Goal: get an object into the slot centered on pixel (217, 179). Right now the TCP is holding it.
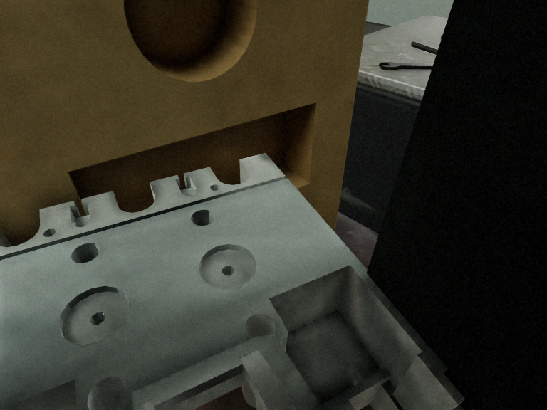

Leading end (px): [144, 229]
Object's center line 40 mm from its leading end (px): [185, 354]
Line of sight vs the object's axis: 43 degrees
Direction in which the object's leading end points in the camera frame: [-0.45, -0.60, 0.66]
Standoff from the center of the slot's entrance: 5.9 mm
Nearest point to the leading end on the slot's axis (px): [225, 188]
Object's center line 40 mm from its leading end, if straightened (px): [205, 338]
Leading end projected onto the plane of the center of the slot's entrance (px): [138, 218]
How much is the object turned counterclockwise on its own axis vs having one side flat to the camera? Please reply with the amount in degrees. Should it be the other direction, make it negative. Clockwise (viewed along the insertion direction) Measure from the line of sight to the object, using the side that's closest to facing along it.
-1
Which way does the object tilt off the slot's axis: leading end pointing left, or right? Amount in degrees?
Right, 7 degrees
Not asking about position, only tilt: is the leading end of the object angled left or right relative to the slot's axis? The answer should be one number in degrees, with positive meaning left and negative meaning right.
-7
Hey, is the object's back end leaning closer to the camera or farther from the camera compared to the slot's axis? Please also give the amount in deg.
Farther, 1 degree
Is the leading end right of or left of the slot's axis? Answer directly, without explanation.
Left
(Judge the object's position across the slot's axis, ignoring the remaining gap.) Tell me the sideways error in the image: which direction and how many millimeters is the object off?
Left, 25.8 mm
